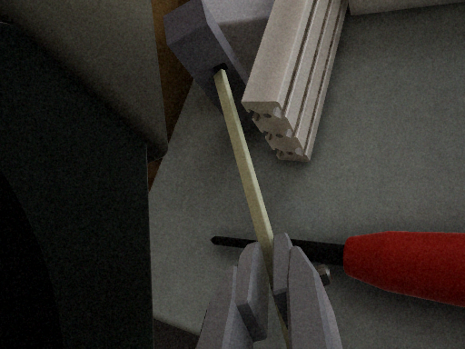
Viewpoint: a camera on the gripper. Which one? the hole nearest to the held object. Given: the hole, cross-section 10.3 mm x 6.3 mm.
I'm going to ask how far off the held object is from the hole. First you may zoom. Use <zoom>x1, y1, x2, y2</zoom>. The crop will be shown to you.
<zoom>150, 20, 250, 120</zoom>
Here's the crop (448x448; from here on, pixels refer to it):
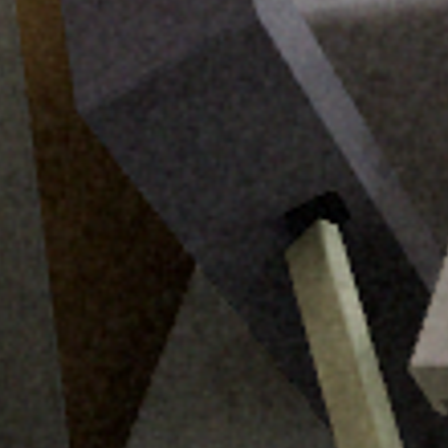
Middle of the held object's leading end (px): x=310, y=238
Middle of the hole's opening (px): x=310, y=220
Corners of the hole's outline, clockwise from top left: x=267, y=222, x=334, y=187, x=354, y=218, x=288, y=252
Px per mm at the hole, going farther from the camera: 5.7
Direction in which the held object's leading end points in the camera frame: [-0.23, -0.87, 0.44]
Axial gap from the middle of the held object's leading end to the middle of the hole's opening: 2.3 mm
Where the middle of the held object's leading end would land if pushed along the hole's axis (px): x=307, y=226
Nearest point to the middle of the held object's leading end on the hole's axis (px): x=313, y=231
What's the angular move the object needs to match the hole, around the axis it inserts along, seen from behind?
24 degrees clockwise
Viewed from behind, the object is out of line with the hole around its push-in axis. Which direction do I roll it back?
Clockwise
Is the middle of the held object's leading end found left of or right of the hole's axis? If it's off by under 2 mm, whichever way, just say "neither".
neither
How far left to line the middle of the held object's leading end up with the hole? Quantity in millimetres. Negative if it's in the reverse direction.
-0.6
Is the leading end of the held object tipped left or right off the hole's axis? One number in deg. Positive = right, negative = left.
-1
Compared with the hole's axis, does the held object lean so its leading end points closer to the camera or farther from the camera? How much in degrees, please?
Closer, 6 deg
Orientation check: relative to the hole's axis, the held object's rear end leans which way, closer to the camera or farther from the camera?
Farther
